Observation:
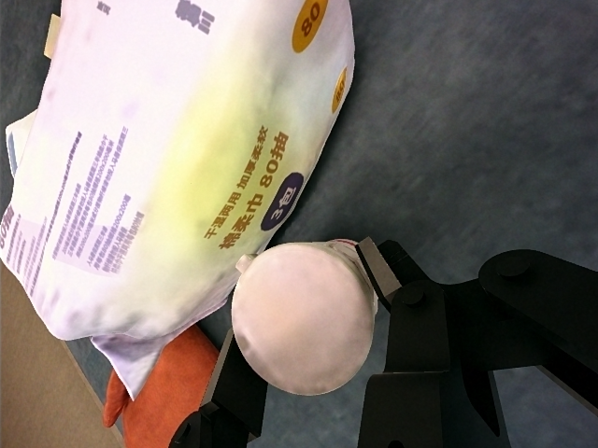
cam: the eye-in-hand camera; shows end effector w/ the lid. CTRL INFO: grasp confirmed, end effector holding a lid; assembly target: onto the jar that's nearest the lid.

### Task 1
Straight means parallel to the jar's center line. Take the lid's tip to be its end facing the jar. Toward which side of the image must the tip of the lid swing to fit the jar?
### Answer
Right

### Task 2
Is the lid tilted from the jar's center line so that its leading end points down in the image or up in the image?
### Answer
Down

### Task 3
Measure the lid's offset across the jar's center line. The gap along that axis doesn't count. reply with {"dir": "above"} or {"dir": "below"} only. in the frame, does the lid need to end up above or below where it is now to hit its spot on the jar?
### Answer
{"dir": "below"}

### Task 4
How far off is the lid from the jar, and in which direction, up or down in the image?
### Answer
1.7 mm up
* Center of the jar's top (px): (319, 297)
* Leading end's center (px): (306, 308)
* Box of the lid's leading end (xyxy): [247, 242, 374, 376]
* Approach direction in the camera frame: [0.41, -0.05, 0.91]
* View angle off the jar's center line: 27°
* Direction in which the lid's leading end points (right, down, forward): [0.31, 0.06, 0.95]
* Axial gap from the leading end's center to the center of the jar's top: 18.4 mm
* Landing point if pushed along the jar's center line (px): (321, 294)
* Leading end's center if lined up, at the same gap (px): (303, 311)
